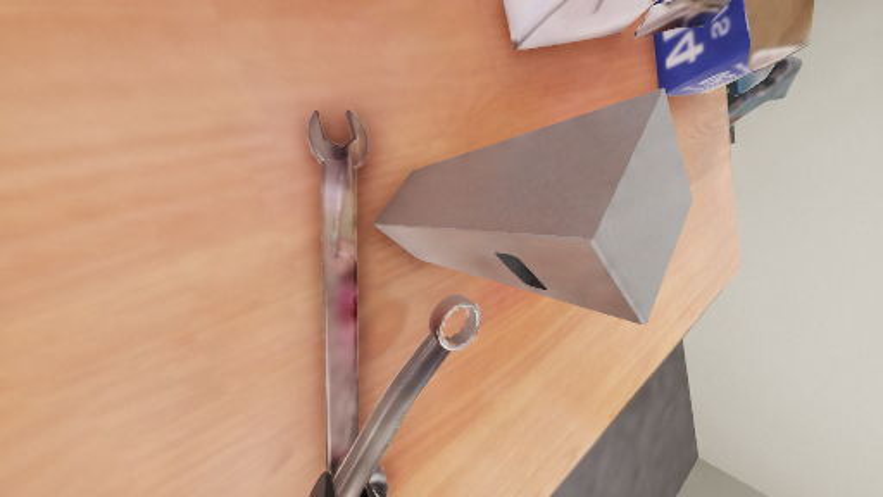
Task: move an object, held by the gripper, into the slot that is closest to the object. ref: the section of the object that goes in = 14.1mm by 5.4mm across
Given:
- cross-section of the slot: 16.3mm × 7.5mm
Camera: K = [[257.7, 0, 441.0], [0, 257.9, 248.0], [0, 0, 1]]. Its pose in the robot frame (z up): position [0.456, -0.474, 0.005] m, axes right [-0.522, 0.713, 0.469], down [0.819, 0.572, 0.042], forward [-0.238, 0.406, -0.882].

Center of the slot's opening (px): (521, 271)
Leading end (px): (469, 299)
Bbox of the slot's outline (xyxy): [492, 251, 549, 291]
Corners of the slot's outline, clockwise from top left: (492, 251), (516, 255), (549, 291), (525, 284)
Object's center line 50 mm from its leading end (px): (364, 481)
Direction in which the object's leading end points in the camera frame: [0.52, -0.84, 0.13]
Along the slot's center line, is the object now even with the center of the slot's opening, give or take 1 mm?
No
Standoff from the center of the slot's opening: 11.5 mm
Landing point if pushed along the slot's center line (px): (490, 263)
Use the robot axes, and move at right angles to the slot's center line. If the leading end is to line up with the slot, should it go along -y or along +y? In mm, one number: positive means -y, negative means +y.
-2.4
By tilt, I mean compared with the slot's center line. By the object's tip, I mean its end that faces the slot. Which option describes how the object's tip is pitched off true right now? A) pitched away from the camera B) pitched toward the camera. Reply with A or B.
B
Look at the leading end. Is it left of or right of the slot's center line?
Left
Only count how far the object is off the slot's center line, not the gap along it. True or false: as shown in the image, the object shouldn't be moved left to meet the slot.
True
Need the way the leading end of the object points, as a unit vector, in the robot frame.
[-0.99, -0.06, 0.09]
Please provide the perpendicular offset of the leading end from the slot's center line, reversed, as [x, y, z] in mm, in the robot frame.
[0.0, 2.4, 9.5]
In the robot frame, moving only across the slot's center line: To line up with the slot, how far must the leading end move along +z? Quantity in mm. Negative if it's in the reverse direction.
9.5
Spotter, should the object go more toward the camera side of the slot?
Yes
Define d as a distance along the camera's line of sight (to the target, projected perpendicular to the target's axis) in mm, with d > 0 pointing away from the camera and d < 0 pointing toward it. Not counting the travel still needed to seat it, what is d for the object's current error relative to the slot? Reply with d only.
5.9
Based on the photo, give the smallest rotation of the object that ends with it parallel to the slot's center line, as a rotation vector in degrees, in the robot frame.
[0, -5, -3]
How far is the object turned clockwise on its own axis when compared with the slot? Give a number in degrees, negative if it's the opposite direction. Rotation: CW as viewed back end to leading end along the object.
2
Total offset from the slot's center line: 9.8 mm
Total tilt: 6 degrees
